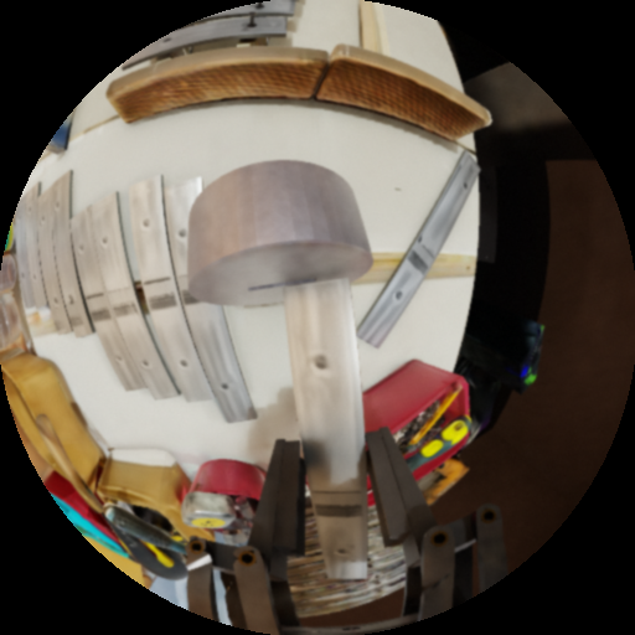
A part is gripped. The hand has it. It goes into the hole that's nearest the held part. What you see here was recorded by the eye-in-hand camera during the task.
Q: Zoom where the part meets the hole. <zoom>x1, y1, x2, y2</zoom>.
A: <zoom>180, 240, 450, 510</zoom>
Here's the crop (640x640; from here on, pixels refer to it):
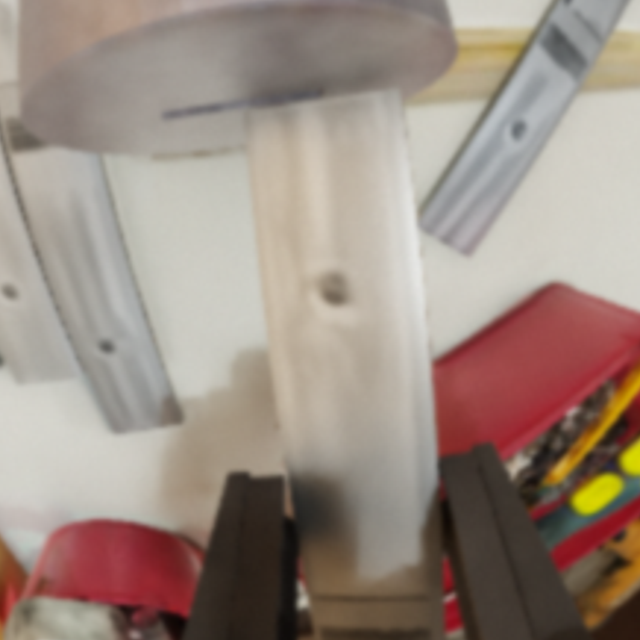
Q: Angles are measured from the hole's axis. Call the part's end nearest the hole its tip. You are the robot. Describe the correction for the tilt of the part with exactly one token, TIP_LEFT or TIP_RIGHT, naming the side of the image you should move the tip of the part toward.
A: TIP_LEFT
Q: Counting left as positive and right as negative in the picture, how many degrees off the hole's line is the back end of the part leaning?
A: 4°
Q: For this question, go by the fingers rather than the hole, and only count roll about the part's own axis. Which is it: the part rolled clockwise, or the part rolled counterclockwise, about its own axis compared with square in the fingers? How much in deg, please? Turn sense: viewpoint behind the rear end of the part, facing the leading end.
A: 10° counterclockwise
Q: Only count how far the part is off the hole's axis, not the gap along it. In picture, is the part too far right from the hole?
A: Yes
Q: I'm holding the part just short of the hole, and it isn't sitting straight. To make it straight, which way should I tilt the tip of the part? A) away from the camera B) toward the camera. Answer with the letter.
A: A
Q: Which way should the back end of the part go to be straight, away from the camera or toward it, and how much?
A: Toward the camera, 2 degrees.
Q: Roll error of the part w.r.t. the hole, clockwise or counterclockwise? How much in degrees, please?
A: 22° counterclockwise
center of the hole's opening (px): [242, 104]
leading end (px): [321, 102]
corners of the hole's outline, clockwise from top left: [158, 112], [325, 88], [320, 97], [162, 120]
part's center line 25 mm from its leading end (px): [335, 224]
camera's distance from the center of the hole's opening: 11.0 cm
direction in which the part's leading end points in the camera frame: [-0.11, -0.99, 0.07]
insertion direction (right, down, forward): [-0.18, -0.98, 0.10]
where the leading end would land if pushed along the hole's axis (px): [319, 88]
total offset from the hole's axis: 16 mm
